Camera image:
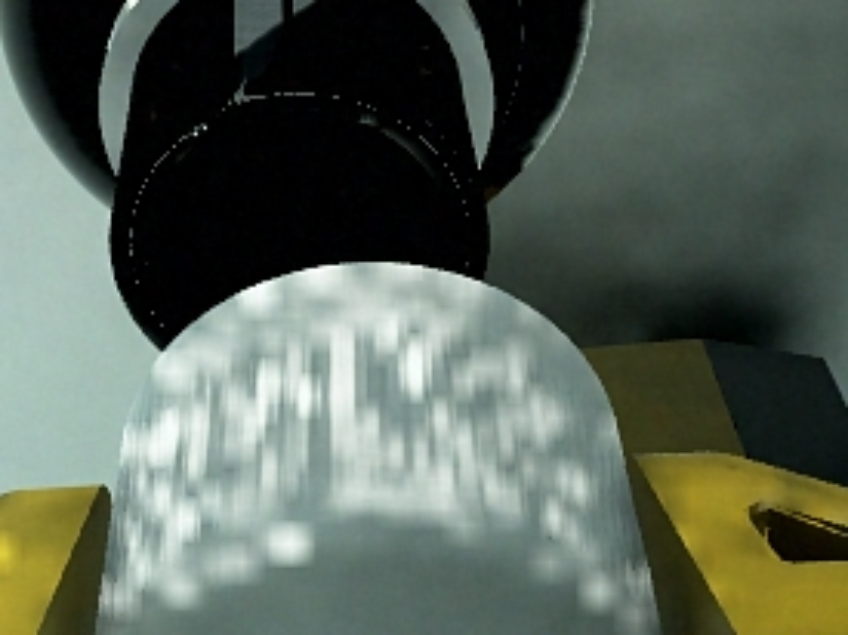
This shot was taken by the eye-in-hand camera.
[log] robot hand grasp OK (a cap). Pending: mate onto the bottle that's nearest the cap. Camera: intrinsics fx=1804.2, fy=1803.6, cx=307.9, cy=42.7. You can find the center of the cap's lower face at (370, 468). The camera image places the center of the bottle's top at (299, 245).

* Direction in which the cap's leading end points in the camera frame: [0.01, -0.44, 0.90]
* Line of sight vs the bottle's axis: 32°
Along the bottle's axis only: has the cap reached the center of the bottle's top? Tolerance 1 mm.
No
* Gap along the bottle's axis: 14 mm
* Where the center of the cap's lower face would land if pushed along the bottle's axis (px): (359, 323)
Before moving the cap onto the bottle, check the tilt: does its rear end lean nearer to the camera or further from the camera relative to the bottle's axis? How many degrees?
Further, 1°
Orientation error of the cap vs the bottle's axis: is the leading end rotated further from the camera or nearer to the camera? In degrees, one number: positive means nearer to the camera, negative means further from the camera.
1
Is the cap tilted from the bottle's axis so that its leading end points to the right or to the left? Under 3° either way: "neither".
neither
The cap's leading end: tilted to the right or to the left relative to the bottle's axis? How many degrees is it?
Right, 1°
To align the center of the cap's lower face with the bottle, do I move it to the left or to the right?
Left
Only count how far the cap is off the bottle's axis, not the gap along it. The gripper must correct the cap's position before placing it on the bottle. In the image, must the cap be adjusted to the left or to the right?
To the left
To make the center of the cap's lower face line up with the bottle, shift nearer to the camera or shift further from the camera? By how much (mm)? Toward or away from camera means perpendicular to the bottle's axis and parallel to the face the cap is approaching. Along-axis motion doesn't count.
Nearer, 6 mm
